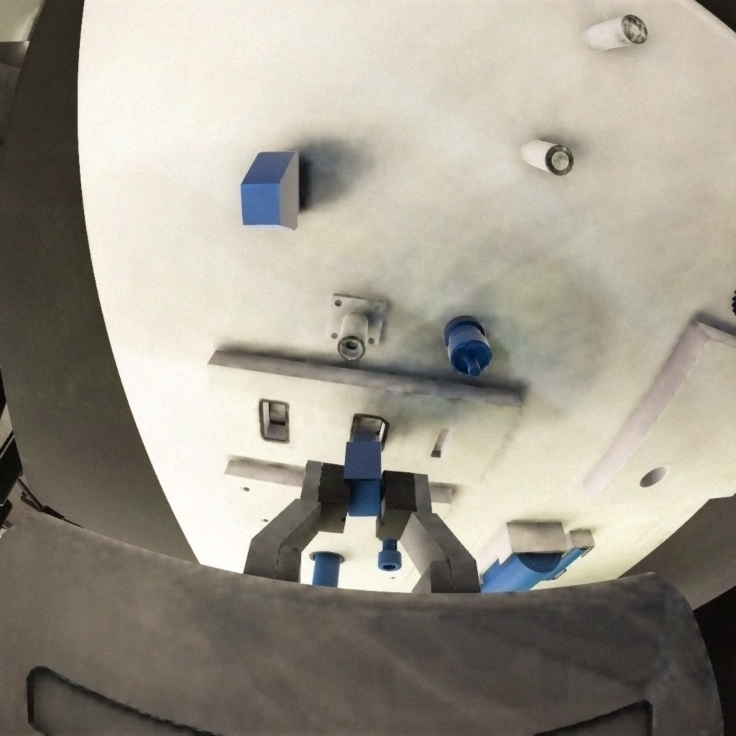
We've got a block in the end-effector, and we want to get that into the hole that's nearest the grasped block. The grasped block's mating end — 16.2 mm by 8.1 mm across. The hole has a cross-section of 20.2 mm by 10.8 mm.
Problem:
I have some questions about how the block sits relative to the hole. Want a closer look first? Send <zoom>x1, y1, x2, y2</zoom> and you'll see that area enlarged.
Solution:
<zoom>320, 380, 470, 530</zoom>
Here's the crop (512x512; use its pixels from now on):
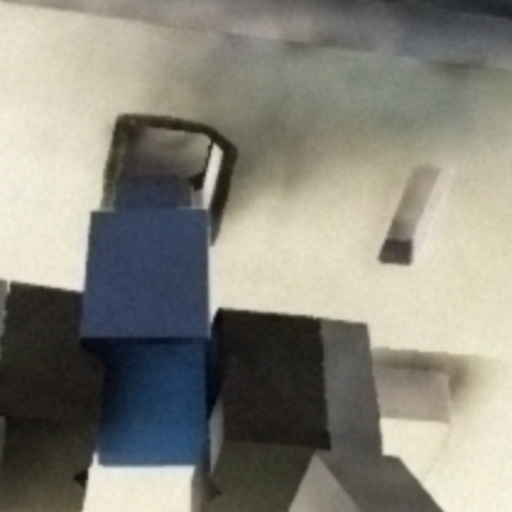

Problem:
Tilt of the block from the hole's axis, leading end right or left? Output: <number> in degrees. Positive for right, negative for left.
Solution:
-1

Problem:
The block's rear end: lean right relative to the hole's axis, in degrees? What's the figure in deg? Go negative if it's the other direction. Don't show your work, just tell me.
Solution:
1

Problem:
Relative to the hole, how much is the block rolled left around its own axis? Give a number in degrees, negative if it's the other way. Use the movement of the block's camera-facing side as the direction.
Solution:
11

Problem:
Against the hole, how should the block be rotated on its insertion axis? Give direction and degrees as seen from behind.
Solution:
Clockwise 11°

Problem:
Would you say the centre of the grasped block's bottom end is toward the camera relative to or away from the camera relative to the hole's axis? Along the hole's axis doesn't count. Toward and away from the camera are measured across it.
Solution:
toward

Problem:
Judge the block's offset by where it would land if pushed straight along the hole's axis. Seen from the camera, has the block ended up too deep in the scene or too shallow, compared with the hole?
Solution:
Too shallow

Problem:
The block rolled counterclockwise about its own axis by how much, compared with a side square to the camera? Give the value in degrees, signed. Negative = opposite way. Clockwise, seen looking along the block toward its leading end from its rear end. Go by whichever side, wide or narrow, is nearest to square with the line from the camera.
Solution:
4
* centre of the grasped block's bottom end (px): [157, 228]
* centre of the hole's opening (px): [165, 193]
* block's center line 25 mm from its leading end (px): [151, 414]
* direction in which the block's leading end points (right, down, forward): [0.02, -0.56, 0.83]
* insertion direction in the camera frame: [0.04, -0.60, 0.80]
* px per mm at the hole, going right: 8.9
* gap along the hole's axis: 6.0 mm
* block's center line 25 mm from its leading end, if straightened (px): [145, 421]
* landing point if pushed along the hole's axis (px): [160, 188]
